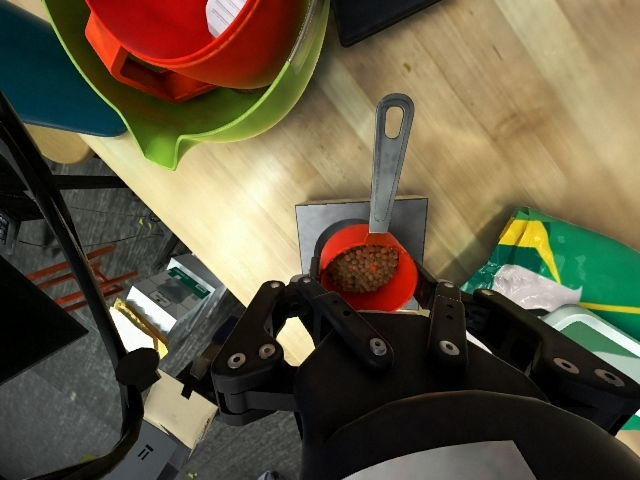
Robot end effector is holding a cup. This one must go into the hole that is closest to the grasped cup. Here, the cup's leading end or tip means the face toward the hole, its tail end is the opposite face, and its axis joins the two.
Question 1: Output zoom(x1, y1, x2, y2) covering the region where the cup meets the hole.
zoom(270, 150, 440, 320)
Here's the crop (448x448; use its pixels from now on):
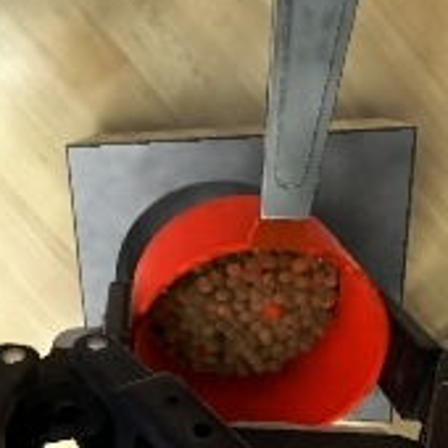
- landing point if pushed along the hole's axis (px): (237,280)
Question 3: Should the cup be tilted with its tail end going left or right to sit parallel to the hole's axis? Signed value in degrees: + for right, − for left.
-9.0
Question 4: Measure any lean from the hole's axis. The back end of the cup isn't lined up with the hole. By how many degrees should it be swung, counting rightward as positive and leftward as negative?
-9.0°
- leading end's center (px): (237,291)
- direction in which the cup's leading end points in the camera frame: [0.02, -0.45, 0.90]
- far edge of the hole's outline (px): (219,380)
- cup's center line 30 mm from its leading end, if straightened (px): (238,332)
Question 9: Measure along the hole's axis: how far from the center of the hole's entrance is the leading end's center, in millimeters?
Hard to tell from this far: probably 0 to 20 mm. A closer look would settle it.
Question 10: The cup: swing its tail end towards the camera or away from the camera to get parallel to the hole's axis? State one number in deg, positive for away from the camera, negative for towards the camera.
-10.1
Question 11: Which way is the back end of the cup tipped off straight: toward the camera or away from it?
The back end is tipped away from the camera.
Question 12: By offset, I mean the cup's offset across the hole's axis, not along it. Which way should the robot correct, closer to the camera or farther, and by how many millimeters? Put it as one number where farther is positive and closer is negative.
+3 mm
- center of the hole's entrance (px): (219,286)
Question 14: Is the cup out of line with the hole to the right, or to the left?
right
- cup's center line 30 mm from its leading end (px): (254,348)
